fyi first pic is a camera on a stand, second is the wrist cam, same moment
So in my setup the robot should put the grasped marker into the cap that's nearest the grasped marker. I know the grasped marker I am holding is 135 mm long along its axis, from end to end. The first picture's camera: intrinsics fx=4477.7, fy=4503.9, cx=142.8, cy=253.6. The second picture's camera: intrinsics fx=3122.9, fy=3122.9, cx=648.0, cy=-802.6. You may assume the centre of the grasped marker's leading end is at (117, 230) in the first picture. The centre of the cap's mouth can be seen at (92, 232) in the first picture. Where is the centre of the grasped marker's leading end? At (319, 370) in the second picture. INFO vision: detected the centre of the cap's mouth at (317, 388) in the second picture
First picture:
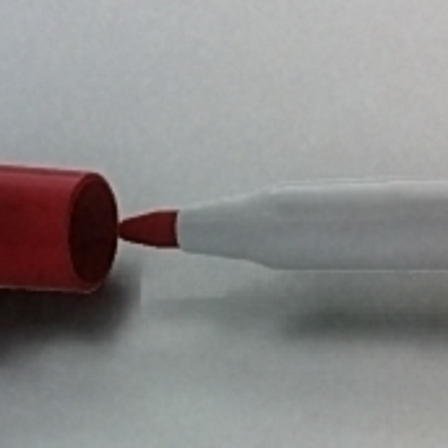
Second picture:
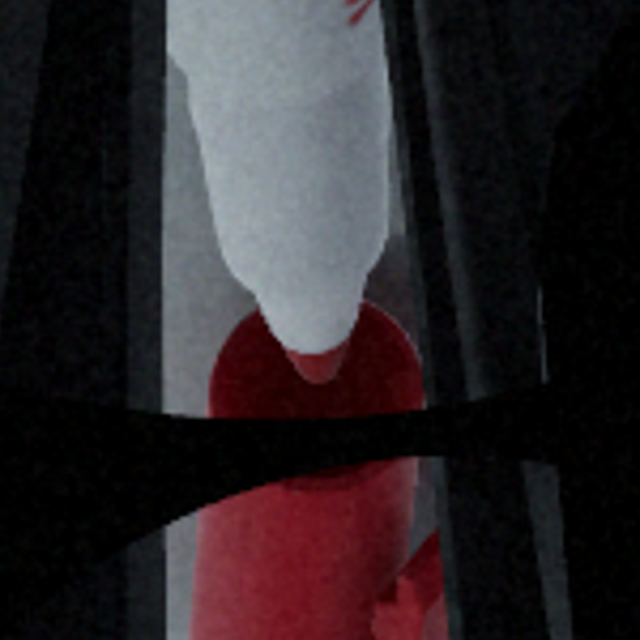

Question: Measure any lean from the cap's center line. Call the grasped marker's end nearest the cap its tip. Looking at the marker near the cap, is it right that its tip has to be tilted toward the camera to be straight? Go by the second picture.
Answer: Yes
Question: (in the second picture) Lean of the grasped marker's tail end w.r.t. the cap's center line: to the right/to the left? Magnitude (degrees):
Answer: Left, 5°
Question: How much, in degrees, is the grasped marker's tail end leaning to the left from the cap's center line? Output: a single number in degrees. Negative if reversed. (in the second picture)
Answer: 5
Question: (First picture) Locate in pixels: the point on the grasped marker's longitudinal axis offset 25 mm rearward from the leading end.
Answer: (377, 224)
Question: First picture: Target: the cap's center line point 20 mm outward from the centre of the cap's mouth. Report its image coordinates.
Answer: (293, 244)
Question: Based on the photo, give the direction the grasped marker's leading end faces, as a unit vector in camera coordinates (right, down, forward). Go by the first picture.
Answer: [-0.92, 0.02, 0.40]
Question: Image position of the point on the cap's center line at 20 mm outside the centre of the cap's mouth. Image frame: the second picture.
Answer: (335, 182)
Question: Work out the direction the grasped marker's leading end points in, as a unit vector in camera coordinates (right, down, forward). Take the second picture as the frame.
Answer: [-0.03, 0.71, 0.71]
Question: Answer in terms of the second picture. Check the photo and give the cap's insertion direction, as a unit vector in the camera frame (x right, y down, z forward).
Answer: [-0.11, 0.73, 0.67]
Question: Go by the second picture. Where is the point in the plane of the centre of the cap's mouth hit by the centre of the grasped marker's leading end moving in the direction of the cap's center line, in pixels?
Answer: (317, 395)
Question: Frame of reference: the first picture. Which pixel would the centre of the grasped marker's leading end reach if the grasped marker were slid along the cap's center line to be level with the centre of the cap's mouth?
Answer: (91, 228)
